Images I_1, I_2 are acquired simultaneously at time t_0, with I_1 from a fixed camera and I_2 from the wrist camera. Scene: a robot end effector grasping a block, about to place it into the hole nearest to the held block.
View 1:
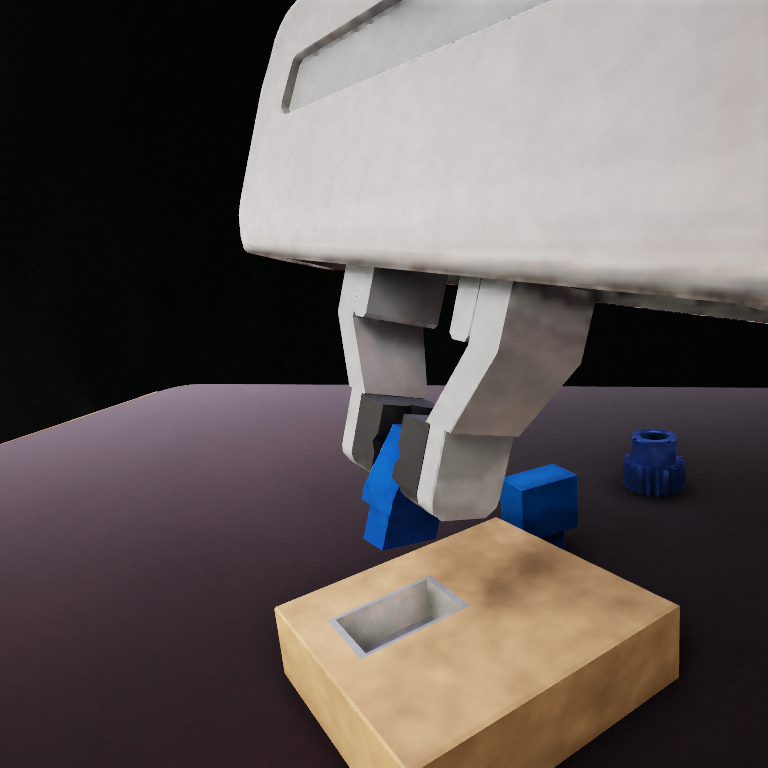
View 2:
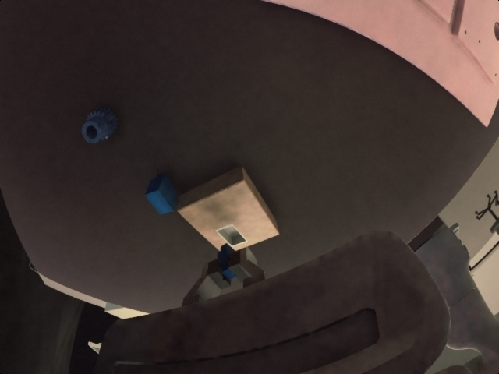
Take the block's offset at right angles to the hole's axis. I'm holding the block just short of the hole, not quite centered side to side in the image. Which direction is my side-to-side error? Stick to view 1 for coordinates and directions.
Rightward.
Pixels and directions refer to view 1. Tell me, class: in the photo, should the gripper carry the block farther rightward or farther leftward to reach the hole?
It should carry it farther leftward.
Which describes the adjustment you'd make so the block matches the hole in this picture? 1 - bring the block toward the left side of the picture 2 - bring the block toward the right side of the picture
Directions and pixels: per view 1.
1
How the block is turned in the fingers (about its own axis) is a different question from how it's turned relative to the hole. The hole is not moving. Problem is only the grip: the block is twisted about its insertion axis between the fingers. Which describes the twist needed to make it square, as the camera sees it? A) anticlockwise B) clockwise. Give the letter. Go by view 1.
B
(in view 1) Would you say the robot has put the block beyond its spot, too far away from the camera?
Yes
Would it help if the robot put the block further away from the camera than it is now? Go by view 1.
No
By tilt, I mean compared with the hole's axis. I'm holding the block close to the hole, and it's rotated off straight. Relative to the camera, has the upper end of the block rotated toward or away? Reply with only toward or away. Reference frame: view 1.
away
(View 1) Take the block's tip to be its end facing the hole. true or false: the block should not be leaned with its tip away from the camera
false
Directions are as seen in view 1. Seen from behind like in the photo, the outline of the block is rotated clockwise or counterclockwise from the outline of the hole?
counterclockwise
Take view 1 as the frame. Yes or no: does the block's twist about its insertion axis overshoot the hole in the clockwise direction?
No
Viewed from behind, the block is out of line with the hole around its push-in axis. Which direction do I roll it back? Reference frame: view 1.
Clockwise
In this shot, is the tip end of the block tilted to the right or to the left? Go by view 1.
It's tilted to the left.
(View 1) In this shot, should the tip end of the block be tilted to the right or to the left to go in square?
It should be tilted to the right.
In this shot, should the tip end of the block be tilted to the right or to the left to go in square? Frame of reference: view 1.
It should be tilted to the right.
